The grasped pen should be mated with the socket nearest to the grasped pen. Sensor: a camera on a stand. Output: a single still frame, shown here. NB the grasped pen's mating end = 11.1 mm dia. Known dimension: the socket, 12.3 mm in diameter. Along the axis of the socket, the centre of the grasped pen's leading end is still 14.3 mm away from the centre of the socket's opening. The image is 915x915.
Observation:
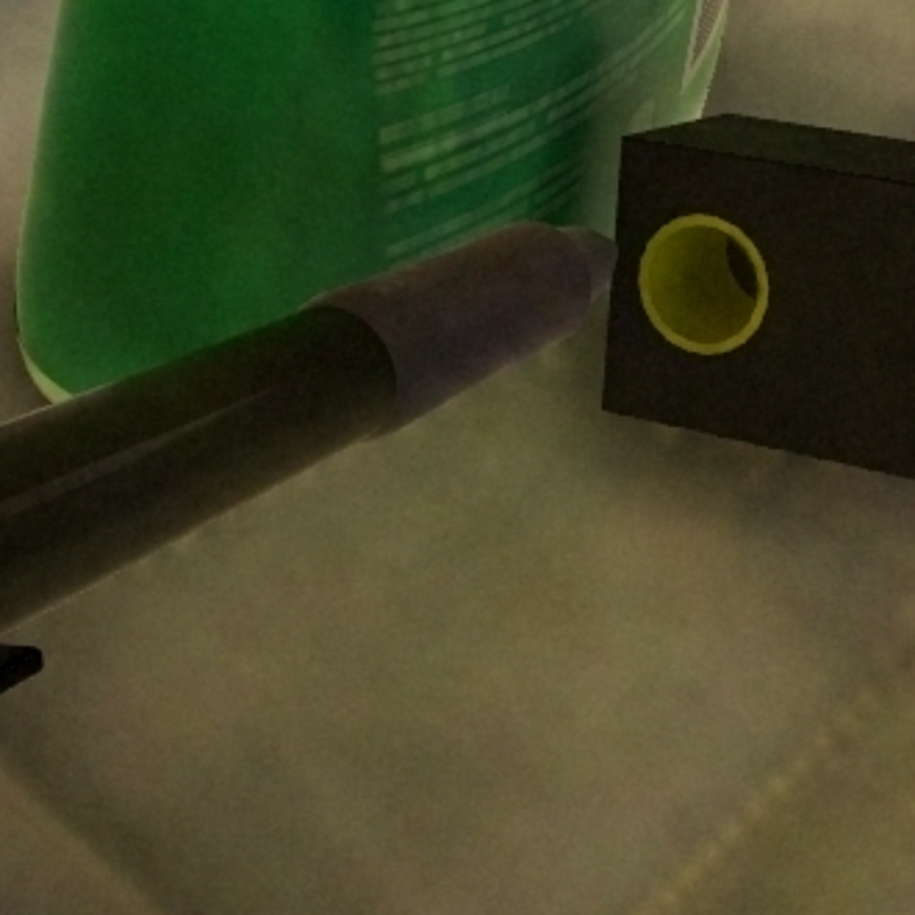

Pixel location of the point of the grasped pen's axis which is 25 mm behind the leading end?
[484, 306]

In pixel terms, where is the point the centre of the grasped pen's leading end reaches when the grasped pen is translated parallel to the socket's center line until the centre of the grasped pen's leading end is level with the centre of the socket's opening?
[669, 228]

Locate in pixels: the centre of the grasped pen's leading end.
[605, 250]

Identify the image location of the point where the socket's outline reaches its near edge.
[754, 265]

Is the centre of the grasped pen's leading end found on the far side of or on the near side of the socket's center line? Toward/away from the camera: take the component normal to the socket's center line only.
far side

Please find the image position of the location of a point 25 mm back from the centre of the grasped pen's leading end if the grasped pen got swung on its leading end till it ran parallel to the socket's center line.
[467, 298]

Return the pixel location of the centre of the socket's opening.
[702, 285]

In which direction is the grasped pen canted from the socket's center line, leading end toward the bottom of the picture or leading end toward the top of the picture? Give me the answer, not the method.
up

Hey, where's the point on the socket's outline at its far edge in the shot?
[652, 304]

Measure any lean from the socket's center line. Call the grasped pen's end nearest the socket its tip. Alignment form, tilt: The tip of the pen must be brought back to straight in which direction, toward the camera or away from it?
The tip must be brought back 3° toward the camera.

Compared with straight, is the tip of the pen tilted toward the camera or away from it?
The tip is tilted 3° away from the camera.
